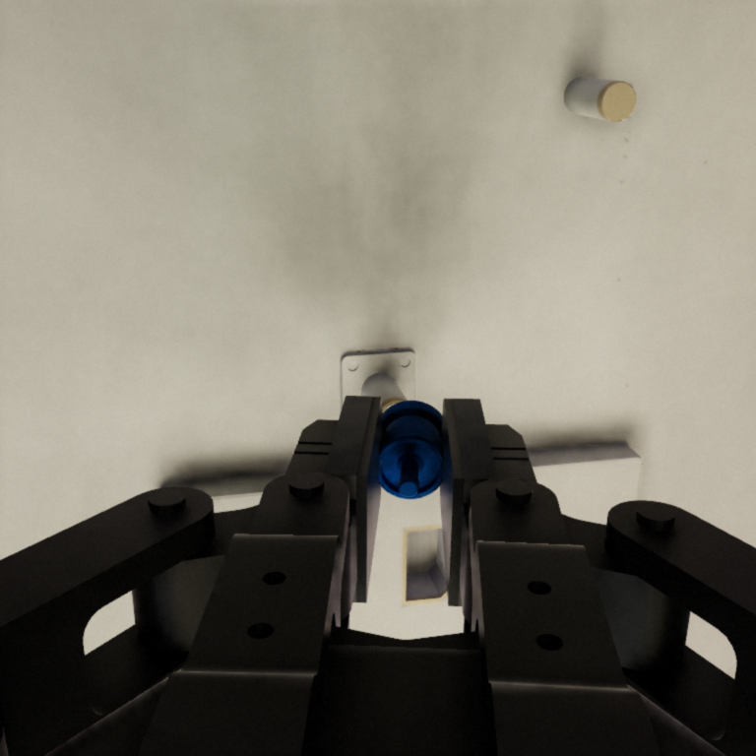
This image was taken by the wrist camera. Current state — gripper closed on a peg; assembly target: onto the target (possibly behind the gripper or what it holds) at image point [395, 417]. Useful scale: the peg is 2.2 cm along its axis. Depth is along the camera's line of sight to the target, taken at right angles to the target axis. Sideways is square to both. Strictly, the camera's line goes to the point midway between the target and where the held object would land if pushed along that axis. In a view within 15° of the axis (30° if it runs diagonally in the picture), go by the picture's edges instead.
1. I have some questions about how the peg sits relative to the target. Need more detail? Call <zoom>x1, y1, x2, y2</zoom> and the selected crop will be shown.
<zoom>340, 320, 520, 500</zoom>
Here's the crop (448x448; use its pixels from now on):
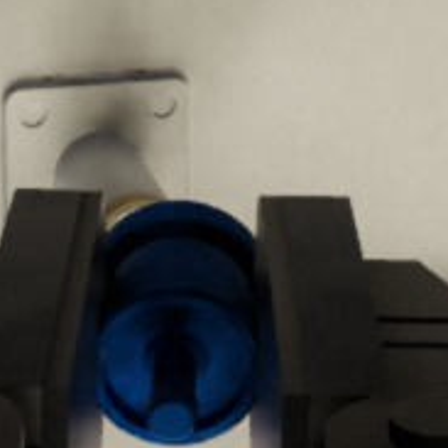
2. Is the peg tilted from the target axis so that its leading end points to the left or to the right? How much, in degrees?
Right, 14.8 degrees
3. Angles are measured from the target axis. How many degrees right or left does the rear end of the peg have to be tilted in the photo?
14.8° right.
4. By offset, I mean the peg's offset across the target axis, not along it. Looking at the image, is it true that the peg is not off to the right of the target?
No
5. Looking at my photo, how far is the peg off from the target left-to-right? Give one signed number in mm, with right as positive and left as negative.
+1.7 mm
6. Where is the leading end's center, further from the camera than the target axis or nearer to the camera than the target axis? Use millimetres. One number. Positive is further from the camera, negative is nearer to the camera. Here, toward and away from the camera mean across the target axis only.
-1.8
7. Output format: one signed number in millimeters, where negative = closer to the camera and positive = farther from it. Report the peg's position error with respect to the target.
-1.8
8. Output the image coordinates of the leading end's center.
[181, 274]
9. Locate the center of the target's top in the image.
[138, 241]
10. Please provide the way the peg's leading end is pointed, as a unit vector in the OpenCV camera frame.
[0.06, -0.42, 0.91]
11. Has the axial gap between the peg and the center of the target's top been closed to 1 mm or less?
No
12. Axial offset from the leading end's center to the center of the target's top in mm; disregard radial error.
11.8 mm
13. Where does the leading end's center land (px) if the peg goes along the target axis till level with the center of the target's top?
[147, 215]
